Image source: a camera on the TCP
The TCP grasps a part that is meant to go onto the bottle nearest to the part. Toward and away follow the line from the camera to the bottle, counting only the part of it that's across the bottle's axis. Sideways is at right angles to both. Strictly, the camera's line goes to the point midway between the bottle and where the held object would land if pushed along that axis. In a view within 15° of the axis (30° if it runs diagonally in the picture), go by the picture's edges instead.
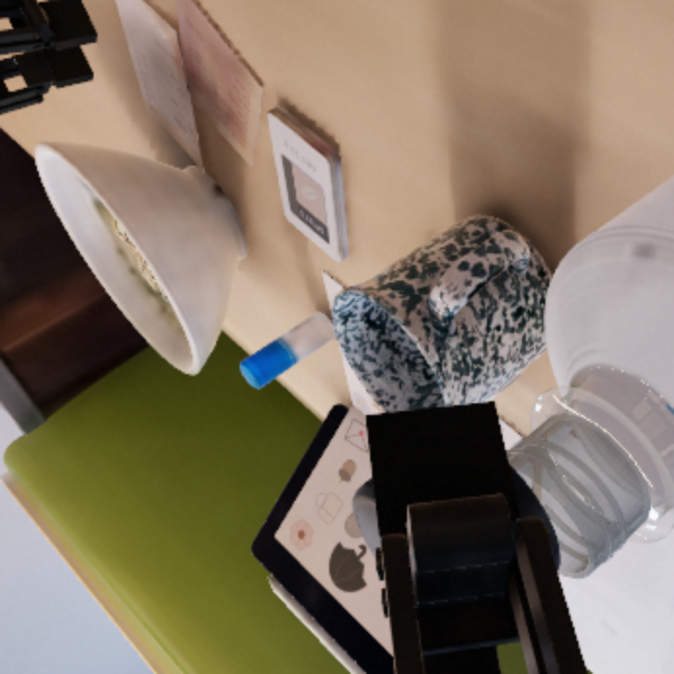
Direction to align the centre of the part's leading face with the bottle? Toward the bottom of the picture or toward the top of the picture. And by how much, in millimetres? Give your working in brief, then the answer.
Leading end at [491, 503], bottle at [536, 523]
Gap along the axis ≈ 5.1 mm
Pushed straight on, it lands at [513, 484]
Its miss has a component of 44.1 px toward the top of the picture
Scale that way ≈ 6.02 px/mm
Offset = 44.1 / 6.02 = 7.3 mm
=> Down, 7.3 mm
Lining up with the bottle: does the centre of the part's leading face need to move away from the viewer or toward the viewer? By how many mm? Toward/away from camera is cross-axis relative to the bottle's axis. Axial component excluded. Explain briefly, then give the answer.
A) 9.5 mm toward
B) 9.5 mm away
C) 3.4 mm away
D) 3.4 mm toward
Leading end at [491, 503], bottle at [536, 523]
Gap along the axis ≈ 5.1 mm
Pushed straight on, it lands at [513, 484]
Its miss has a component of 8.4 px toward the viewer
Scale that way ≈ 2.48 px/mm
Offset = 8.4 / 2.48 = 3.4 mm
=> C
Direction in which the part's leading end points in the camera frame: [0.72, -0.59, 0.37]
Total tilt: 1 degree
